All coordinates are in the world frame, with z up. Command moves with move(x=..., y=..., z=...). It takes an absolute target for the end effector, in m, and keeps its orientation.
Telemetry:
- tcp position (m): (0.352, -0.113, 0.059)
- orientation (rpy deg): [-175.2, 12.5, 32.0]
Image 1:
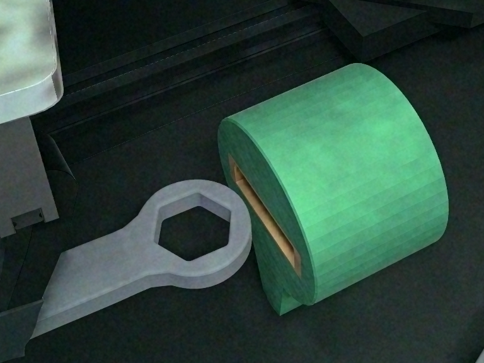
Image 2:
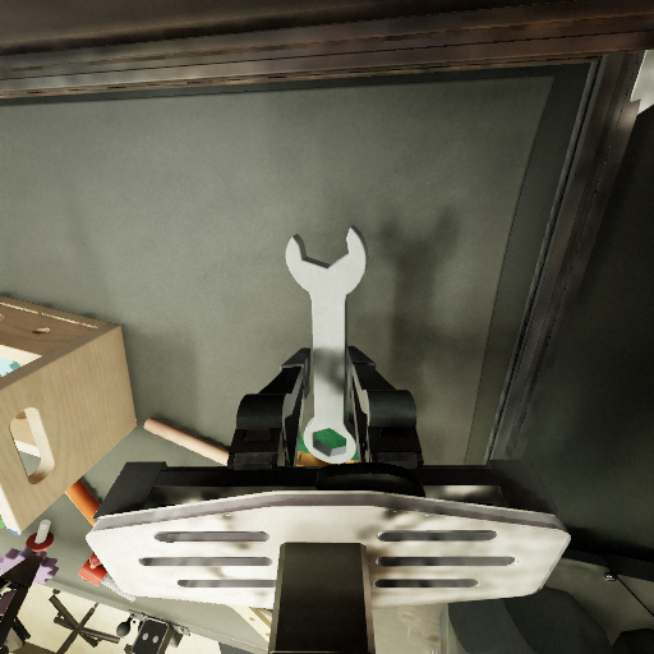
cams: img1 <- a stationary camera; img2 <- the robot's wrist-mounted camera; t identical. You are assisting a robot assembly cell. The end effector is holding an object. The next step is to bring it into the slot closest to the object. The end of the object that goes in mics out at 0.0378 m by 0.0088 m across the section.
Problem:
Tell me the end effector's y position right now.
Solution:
-0.113
